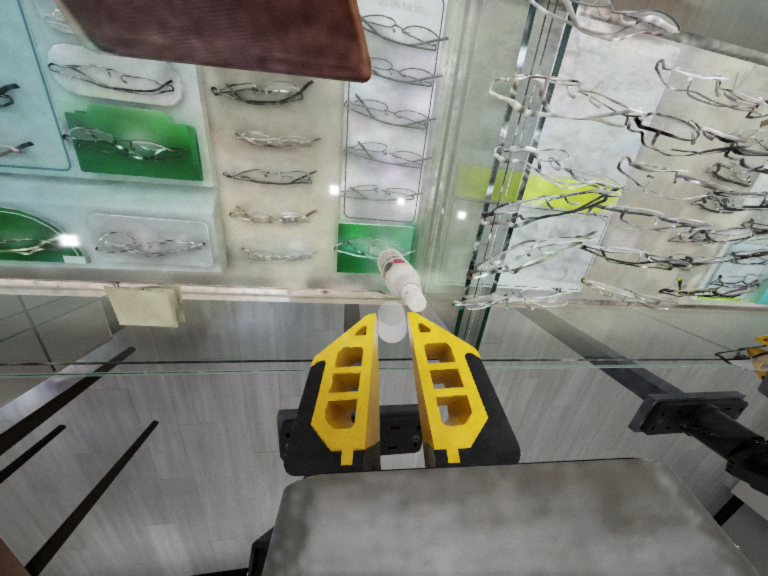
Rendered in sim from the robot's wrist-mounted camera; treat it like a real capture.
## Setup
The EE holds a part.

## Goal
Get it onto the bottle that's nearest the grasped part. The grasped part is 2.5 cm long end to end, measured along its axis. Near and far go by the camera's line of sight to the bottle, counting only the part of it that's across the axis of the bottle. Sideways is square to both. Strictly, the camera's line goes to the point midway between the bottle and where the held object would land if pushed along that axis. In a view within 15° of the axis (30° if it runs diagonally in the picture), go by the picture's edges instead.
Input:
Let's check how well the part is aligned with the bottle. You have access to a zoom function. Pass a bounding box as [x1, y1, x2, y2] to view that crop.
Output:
[310, 220, 460, 370]
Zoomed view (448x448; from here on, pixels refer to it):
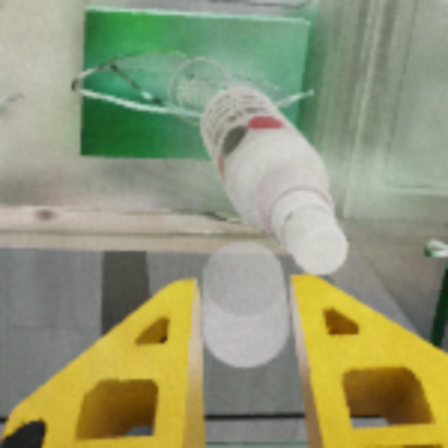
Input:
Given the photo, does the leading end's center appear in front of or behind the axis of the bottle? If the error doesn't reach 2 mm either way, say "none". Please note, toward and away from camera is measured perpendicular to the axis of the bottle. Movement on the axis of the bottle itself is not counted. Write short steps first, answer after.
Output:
Leading end at (243, 278), bottle at (322, 252)
Gap along the axis ≈ 15.9 mm
Pushed straight on, it lands at (231, 246)
Its miss has a component of 45.9 px toward the viewer
Scale that way ≈ 3.88 px/mm
Offset = 45.9 / 3.88 = 11.8 mm
Answer: in front
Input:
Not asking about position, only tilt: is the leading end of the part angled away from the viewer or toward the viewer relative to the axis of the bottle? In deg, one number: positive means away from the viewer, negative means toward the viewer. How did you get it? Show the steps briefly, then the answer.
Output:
Leading end at (243, 278)
20 mm back along its center line: (244, 318)
If it were straight, that would be at (261, 330)
The difference has a component of 17.1 px toward the viewer
At about 4.78 px/mm, that's 17.1 / 4.78 = 3.6 mm
Its rear end leans asin(3.6 / 20) = 10° that way, so its leading end points away from the viewer
Answer: 10
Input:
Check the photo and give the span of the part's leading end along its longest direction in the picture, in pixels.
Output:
80
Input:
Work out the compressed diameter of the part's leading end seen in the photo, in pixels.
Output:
75
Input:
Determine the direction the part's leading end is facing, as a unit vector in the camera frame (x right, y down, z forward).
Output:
[0.02, -0.25, 0.97]
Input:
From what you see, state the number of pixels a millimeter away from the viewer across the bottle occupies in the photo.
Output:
3.8
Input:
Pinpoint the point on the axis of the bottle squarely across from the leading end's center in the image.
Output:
(342, 285)
